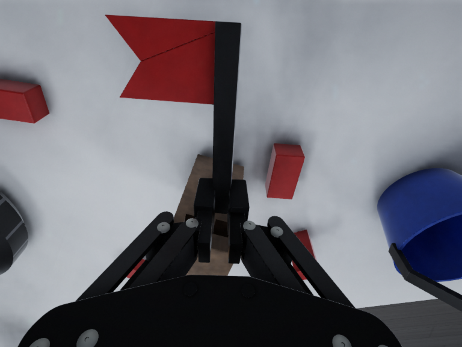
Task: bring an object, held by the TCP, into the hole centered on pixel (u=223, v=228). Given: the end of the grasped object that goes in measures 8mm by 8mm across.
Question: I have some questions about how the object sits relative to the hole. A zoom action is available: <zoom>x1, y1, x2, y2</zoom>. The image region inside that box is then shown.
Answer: <zoom>150, 160, 280, 290</zoom>
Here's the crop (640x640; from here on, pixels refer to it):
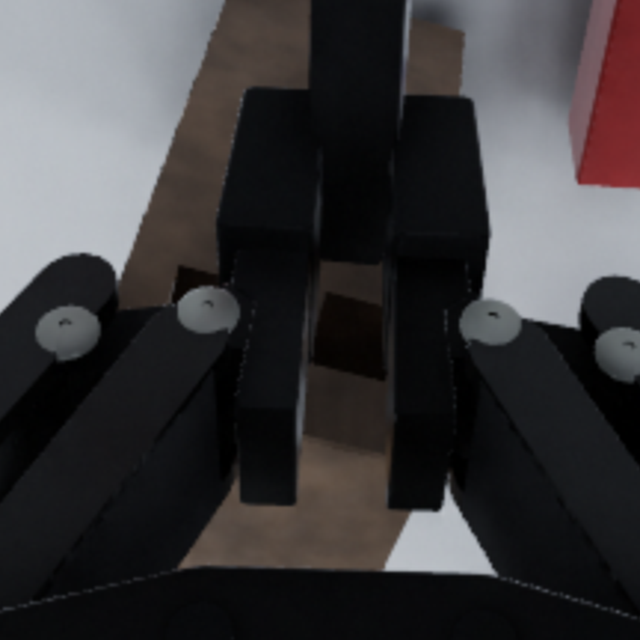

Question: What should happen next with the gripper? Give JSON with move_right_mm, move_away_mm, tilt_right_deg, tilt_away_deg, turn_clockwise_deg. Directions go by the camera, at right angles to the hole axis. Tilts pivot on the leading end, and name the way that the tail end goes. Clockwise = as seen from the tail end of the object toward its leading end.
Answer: {"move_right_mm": 4.3, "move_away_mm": 6.7, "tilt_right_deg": 13, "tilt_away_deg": -4, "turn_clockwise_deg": 0}

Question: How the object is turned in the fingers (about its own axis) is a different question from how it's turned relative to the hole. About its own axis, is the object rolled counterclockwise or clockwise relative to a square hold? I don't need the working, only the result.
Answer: Clockwise

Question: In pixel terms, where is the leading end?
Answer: (352, 246)

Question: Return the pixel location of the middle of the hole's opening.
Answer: (362, 337)

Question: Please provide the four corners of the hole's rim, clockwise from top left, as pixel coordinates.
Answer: (324, 290), (411, 313), (404, 386), (310, 363)

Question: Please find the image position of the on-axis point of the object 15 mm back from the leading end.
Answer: (357, 115)

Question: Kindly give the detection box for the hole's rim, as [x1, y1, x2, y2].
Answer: [310, 290, 411, 386]

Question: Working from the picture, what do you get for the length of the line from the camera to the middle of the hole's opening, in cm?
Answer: 13.5 cm

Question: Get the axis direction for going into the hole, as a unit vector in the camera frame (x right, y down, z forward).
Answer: [-0.26, 0.76, 0.59]

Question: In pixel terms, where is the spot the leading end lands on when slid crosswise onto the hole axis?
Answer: (408, 216)

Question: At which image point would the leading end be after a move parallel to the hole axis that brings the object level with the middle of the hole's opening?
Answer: (309, 369)
